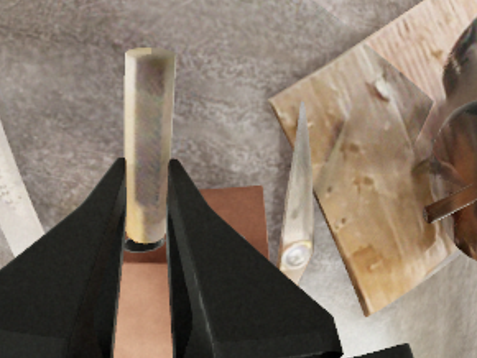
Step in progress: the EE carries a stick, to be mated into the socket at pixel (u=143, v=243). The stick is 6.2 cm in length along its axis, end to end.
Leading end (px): (145, 230)
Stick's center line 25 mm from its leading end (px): (146, 170)
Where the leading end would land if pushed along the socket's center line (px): (149, 254)
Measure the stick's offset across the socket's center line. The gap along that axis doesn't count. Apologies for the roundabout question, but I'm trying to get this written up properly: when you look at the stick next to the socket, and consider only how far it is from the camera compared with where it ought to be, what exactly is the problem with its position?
It's too close to the camera
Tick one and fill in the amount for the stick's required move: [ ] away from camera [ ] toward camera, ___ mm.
Away from camera, 10.6 mm
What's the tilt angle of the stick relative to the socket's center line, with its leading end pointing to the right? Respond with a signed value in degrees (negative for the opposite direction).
-6.5
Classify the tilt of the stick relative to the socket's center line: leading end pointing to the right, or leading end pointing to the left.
Left
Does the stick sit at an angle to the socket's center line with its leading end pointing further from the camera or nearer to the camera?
Further
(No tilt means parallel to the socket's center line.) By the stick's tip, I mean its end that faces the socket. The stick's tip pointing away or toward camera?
away
